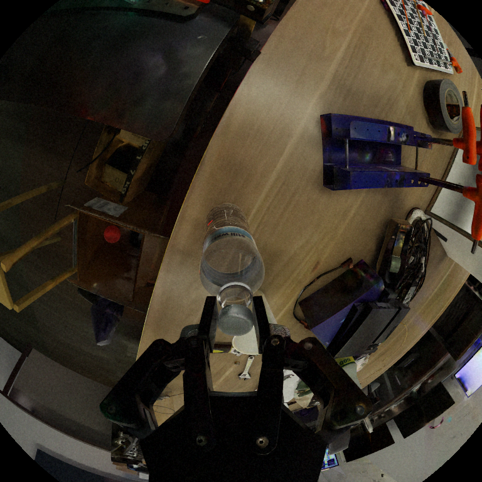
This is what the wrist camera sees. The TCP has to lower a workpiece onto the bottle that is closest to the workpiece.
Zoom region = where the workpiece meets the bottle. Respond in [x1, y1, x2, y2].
[200, 250, 300, 350]
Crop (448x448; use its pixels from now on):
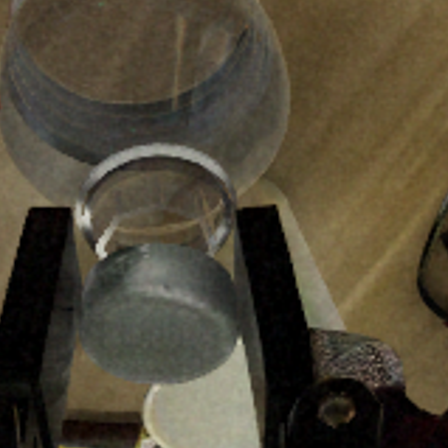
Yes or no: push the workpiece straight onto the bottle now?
No. Swing the workpiece's back end 4° right and 3° towards the camera, pivoting on its leading end. Move the workpiece 3.3 mm towards the camera. Then push it straight on.
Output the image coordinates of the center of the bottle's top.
(157, 248)
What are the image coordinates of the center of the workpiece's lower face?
(159, 294)
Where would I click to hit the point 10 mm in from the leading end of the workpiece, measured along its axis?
(159, 340)
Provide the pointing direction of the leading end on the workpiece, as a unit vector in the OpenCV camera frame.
[-0.03, -0.49, 0.87]
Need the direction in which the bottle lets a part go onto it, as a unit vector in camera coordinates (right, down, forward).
[-0.09, -0.44, 0.89]
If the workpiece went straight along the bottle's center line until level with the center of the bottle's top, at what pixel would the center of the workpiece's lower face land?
(155, 261)
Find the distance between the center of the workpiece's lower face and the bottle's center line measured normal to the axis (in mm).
3.4
